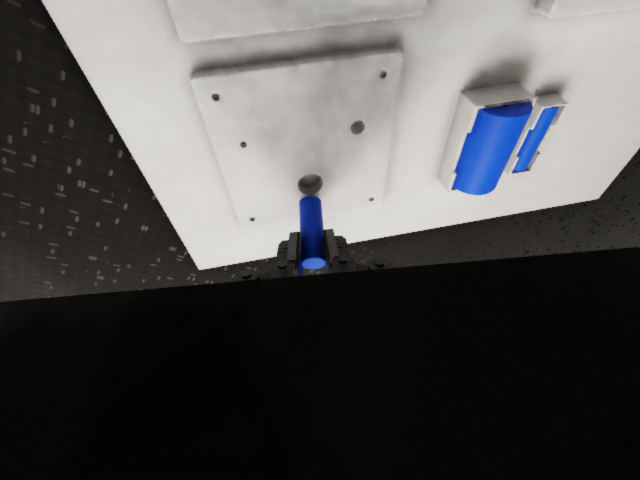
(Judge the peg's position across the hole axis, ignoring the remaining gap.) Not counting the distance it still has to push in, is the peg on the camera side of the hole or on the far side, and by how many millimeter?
On the far side, 10.9 mm.
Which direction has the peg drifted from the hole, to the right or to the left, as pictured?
It has drifted to the left.
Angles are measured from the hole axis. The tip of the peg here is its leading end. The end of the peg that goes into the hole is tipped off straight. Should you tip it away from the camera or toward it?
away
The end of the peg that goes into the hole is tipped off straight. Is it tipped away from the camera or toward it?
toward
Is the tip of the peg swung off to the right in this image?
Yes.
